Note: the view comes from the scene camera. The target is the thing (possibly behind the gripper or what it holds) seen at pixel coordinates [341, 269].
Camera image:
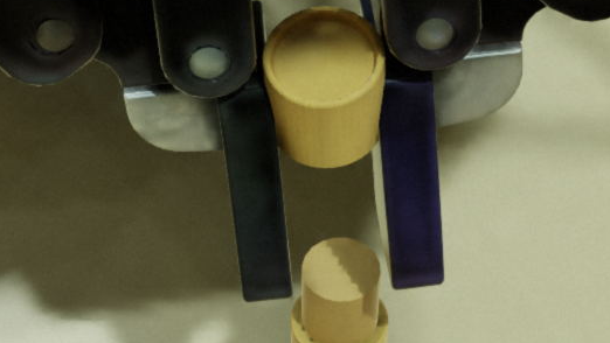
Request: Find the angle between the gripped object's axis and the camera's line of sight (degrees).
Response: 32°
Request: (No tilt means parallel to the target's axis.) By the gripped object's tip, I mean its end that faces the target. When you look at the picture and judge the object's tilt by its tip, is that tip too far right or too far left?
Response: The tip is too far right.
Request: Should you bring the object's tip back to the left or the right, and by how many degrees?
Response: The left, 2°
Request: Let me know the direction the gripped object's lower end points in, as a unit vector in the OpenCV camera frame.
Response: [0.10, 0.47, 0.87]
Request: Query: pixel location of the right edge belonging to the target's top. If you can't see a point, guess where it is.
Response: (380, 270)
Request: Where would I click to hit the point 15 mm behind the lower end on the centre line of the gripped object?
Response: (323, 56)
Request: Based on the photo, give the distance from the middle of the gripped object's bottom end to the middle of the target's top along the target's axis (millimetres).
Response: 34 mm
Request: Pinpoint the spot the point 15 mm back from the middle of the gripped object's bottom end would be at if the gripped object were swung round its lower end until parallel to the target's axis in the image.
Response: (328, 43)
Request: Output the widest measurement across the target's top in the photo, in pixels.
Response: 79 px
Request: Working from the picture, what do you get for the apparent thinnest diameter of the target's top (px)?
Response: 64 px
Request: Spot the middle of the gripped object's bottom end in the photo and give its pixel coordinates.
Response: (327, 119)
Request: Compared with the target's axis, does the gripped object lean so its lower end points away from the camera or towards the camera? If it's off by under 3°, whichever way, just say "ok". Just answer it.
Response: Away
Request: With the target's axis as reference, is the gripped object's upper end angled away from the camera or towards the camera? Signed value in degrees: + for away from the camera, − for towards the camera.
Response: -8
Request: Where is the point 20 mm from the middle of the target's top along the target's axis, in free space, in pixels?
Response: (344, 186)
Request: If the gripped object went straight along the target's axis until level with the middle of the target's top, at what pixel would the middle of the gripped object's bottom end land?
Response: (323, 268)
